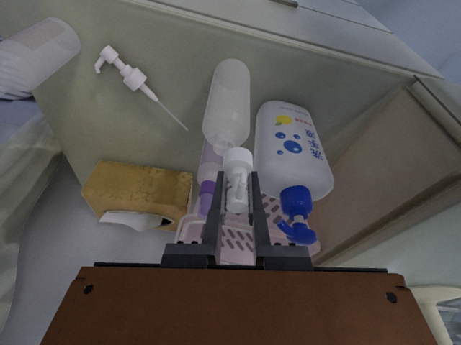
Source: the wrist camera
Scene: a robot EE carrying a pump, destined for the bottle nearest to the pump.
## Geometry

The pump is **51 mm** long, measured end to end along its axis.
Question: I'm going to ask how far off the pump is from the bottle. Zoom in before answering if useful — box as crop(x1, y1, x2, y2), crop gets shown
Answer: crop(180, 100, 310, 230)
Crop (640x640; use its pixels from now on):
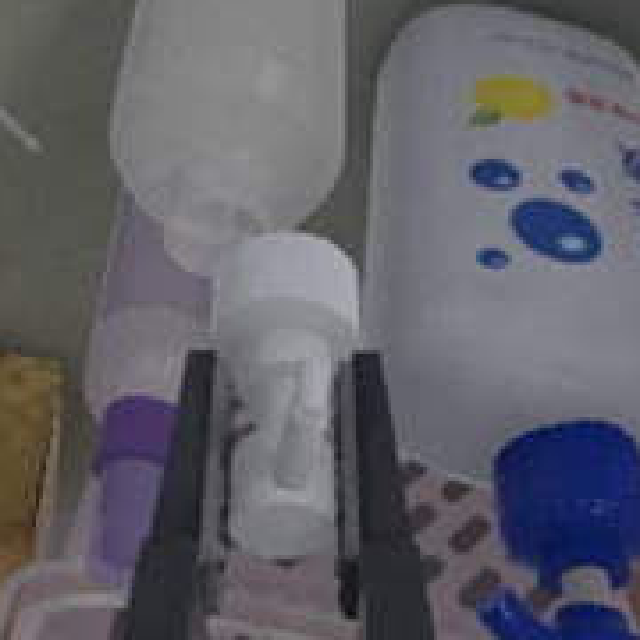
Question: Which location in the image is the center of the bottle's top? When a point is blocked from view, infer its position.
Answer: [221, 191]
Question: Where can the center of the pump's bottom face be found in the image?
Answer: [285, 281]
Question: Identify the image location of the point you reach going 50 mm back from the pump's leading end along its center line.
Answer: [285, 522]
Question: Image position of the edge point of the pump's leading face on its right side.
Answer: [356, 285]
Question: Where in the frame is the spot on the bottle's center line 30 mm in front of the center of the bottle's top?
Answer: [208, 309]
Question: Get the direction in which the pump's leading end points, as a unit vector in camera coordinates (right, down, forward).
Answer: [0.02, -0.74, 0.67]
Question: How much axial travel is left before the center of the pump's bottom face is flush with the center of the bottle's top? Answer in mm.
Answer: 20.6 mm
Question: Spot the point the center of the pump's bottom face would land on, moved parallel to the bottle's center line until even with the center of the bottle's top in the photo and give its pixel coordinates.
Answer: [289, 202]
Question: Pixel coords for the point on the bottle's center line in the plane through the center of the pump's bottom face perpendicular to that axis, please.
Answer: [212, 269]
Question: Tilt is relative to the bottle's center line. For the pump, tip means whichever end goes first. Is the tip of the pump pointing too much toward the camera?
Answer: No
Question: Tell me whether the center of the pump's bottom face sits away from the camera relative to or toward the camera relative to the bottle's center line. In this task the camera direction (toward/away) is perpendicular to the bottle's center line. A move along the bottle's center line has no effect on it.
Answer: away
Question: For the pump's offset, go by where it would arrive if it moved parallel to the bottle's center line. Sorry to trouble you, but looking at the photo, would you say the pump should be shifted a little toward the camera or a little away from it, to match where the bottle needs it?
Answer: toward
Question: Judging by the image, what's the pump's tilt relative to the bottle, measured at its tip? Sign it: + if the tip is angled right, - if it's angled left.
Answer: -2°
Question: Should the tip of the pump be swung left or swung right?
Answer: It should be swung right.
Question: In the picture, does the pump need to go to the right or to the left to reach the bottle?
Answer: It needs to go to the left.
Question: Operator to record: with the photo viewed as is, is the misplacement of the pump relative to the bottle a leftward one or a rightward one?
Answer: Rightward
